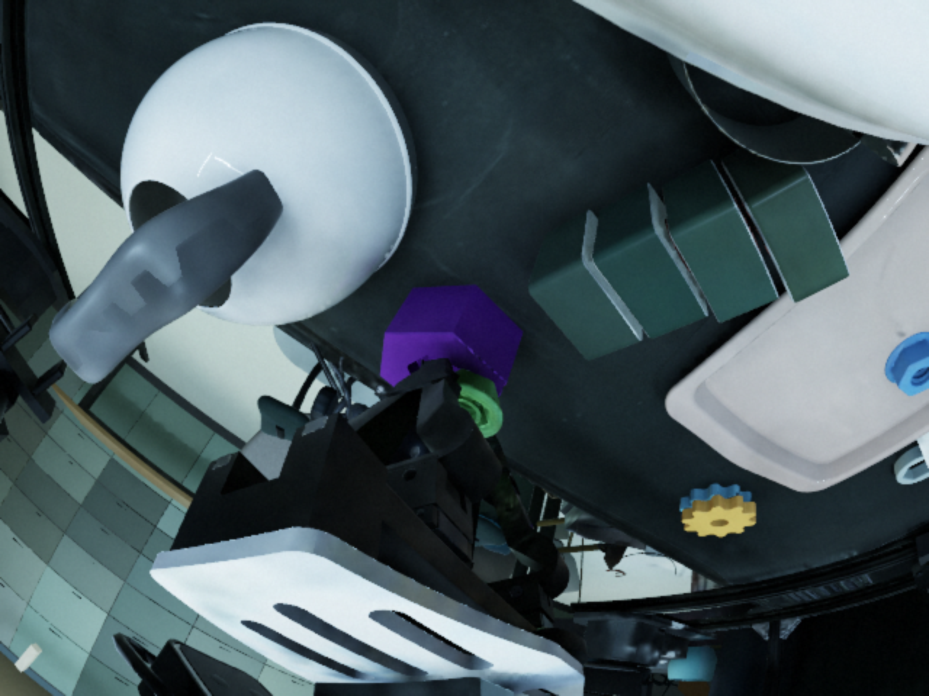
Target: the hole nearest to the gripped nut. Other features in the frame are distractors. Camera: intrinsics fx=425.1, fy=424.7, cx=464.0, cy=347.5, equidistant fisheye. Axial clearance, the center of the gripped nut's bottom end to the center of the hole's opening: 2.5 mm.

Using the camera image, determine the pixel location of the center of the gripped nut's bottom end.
(470, 391)
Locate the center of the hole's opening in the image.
(438, 379)
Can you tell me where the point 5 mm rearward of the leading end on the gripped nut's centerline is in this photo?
(467, 399)
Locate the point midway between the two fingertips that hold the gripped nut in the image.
(455, 398)
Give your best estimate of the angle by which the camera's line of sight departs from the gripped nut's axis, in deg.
49
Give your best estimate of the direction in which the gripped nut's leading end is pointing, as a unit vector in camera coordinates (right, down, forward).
[0.30, -0.63, 0.71]
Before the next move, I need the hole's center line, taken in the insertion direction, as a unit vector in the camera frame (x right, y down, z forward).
[0.30, -0.70, 0.65]
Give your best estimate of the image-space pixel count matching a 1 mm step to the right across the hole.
2.3
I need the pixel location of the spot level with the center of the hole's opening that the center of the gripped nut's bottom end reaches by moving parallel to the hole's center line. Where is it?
(472, 387)
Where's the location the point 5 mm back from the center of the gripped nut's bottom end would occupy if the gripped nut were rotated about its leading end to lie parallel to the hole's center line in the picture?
(467, 400)
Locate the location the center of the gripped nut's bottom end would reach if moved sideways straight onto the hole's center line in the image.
(436, 383)
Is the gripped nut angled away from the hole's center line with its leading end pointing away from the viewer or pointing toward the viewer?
Away
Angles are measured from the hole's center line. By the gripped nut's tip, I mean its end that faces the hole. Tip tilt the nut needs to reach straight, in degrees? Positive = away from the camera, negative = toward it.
-5°
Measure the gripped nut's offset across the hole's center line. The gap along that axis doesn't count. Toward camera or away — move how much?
4.9 mm away from the camera.
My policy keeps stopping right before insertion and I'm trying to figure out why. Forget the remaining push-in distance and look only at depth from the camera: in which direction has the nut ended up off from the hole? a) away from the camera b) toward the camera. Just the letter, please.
b
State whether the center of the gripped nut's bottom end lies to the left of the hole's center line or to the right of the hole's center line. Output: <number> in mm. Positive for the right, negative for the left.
15.1
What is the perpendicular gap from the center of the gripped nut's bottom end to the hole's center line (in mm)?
15.9
